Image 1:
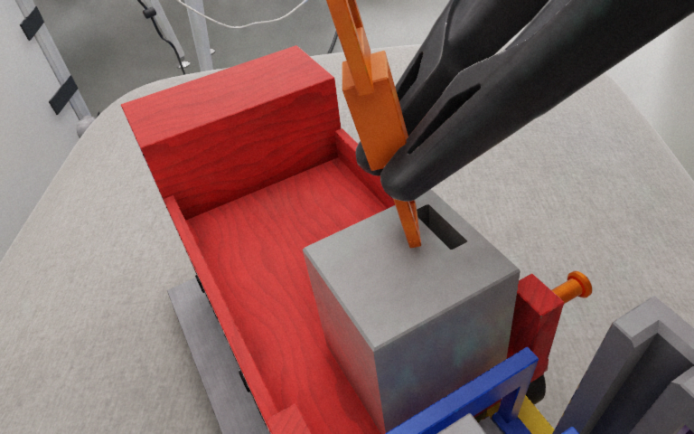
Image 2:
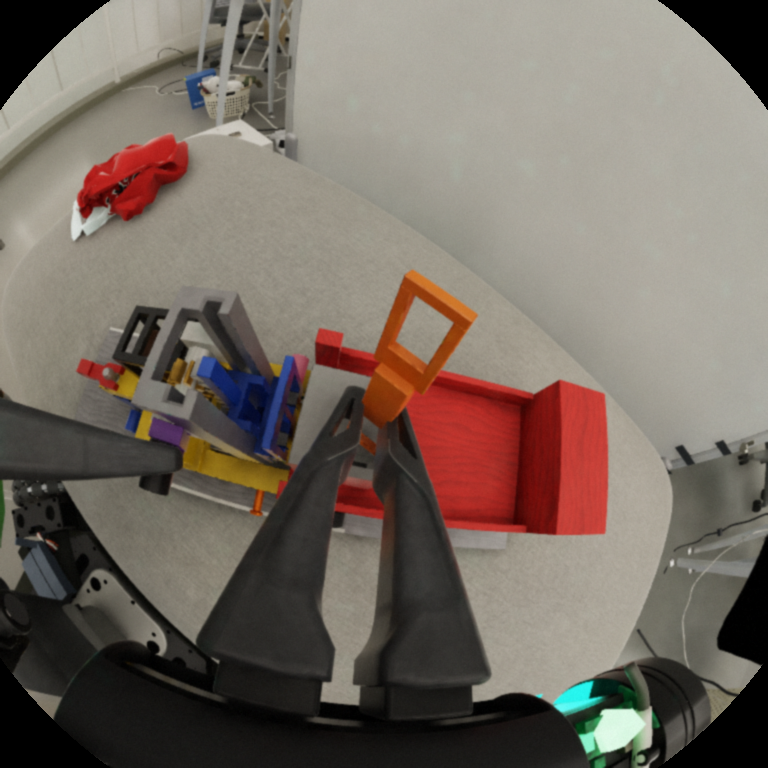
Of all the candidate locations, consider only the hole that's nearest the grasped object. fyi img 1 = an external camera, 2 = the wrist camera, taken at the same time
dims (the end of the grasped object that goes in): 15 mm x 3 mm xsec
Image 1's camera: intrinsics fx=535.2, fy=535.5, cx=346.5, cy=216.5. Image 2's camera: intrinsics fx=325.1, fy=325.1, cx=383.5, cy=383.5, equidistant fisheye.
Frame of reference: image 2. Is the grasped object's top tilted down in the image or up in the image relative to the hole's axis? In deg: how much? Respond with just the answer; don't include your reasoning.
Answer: 10 degrees up
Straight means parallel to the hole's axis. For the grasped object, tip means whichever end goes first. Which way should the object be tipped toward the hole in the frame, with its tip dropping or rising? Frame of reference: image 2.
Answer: rising
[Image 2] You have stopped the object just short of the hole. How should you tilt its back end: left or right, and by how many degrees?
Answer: Left, 3°
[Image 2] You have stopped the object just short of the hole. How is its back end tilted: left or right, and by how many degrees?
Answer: Right, 3°
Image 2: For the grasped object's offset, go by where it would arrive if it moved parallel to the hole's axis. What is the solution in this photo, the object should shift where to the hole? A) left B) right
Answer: A
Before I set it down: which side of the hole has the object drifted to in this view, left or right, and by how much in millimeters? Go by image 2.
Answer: Right, 3.7 millimeters
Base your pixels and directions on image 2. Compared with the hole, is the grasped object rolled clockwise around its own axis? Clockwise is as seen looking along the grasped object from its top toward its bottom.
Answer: yes
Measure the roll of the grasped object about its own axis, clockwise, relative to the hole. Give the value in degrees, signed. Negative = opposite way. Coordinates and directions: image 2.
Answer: 29
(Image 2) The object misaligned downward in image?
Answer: No
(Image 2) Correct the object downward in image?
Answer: Yes
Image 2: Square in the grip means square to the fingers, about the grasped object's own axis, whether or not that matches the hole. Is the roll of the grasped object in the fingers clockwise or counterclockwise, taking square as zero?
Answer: clockwise
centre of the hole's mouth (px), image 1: (439, 226)
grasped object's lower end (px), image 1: (413, 225)
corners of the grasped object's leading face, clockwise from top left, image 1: (404, 205), (415, 203), (421, 246), (409, 249)
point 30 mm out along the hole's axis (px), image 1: (439, 128)
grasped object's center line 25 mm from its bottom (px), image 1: (390, 153)
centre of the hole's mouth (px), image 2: (352, 458)
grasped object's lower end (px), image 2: (363, 442)
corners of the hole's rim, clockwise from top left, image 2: (330, 446), (376, 456), (374, 469), (327, 460)
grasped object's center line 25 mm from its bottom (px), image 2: (379, 412)
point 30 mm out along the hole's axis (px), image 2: (364, 443)
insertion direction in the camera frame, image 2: [-0.20, 0.35, 0.91]
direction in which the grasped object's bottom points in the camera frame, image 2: [-0.24, 0.51, 0.82]
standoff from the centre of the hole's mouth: 1.7 mm
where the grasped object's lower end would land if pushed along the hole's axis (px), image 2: (362, 443)
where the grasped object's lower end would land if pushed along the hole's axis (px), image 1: (413, 229)
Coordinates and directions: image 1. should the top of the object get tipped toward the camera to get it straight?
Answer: no
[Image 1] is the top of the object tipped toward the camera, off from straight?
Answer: yes
